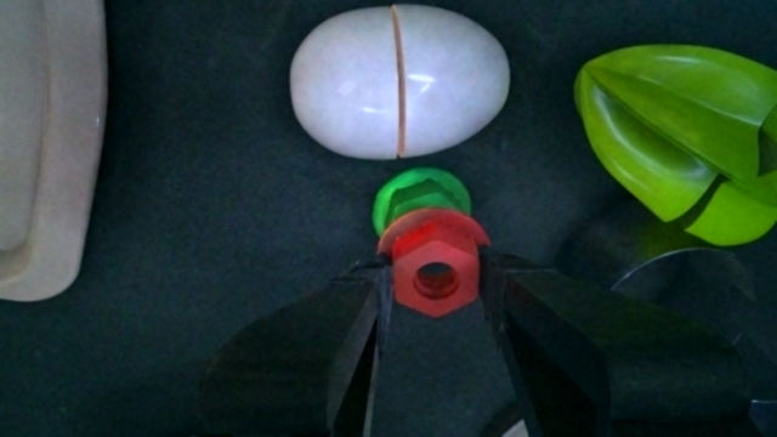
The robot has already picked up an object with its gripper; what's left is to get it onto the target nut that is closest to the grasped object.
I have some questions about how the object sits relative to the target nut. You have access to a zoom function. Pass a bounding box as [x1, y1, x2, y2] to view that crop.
[350, 170, 520, 340]
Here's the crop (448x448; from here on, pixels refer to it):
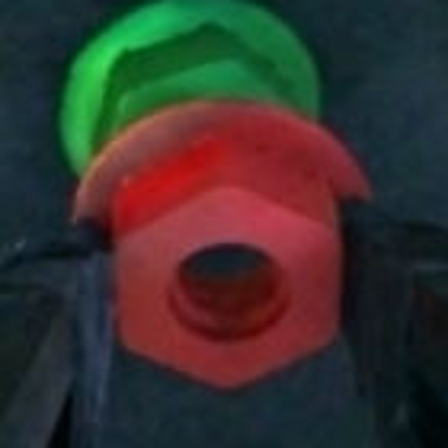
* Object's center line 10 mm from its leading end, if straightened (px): [237, 274]
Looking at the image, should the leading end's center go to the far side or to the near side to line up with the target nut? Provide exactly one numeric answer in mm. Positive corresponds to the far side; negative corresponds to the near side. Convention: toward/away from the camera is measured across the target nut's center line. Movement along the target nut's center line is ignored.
-1.8
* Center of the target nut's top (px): [204, 160]
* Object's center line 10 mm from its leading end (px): [226, 276]
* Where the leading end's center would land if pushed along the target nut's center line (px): [204, 173]
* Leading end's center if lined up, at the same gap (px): [221, 211]
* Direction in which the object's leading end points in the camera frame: [0.02, -0.50, 0.87]
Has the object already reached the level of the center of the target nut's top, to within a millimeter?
No
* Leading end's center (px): [221, 225]
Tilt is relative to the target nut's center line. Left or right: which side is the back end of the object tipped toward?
Left
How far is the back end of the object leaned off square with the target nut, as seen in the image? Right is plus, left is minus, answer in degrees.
-7°
